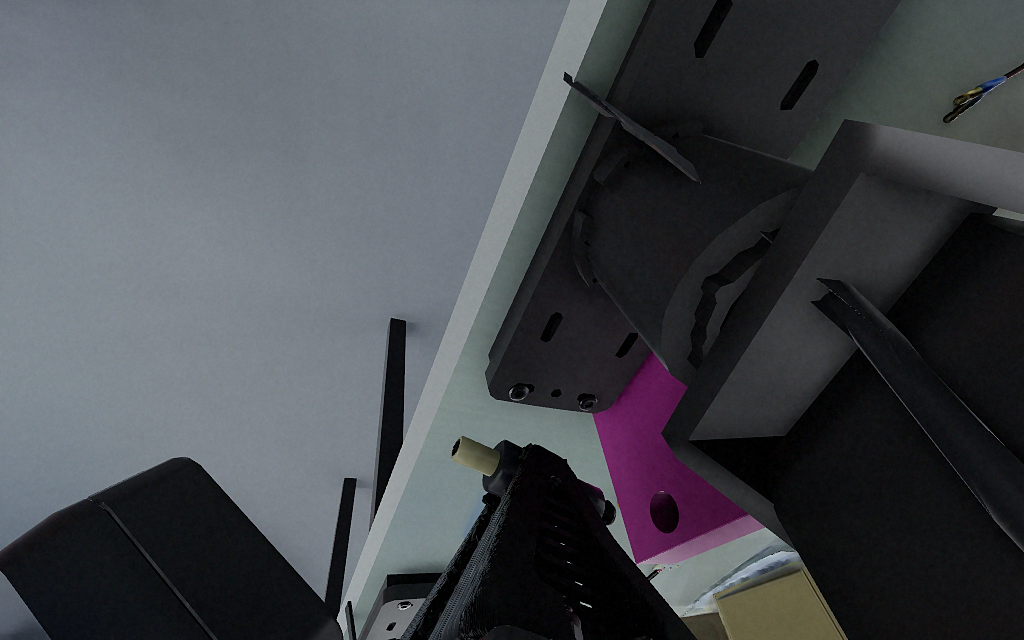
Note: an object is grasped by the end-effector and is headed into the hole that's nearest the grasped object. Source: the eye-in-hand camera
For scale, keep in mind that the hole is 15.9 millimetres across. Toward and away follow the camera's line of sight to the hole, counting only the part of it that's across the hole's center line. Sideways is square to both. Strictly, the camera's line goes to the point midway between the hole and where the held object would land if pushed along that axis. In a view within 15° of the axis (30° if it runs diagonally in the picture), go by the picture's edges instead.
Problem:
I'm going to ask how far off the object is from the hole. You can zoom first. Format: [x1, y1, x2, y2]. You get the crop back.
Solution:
[560, 420, 700, 560]
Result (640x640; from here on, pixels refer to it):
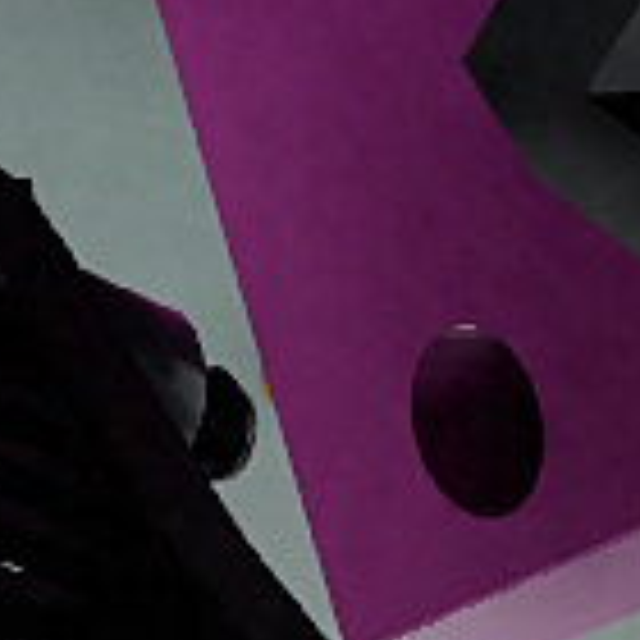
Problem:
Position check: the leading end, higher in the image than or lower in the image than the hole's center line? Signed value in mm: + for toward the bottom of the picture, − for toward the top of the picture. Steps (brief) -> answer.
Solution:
Leading end at (226, 434), hole at (474, 420)
Gap along the axis ≈ 28.4 mm
Pushed straight in, it lands at (477, 443)
Its miss has a component of 23.0 px toward the bottom of the picture
Scale that way ≈ 12.35 px/mm
Offset = 23.0 / 12.35 = 1.9 mm
=> 1.9
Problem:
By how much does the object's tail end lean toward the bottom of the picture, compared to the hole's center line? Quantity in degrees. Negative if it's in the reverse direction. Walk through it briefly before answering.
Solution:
Leading end at (226, 434)
10 mm back along its center line: (132, 393)
If it were straight, that would be at (128, 430)
The difference has a component of 37.9 px toward the top of the picture
At about 13.41 px/mm, that's 37.9 / 13.41 = 2.8 mm
Its tail end leans asin(2.8 / 10) = 16° that way, so its leading end points toward the bottom of the picture
=> -16
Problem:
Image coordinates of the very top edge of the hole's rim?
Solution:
(462, 324)
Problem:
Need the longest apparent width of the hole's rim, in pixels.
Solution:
197 px
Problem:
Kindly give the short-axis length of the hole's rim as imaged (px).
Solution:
129 px
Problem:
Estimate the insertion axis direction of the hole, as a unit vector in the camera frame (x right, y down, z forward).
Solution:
[0.90, 0.22, 0.38]
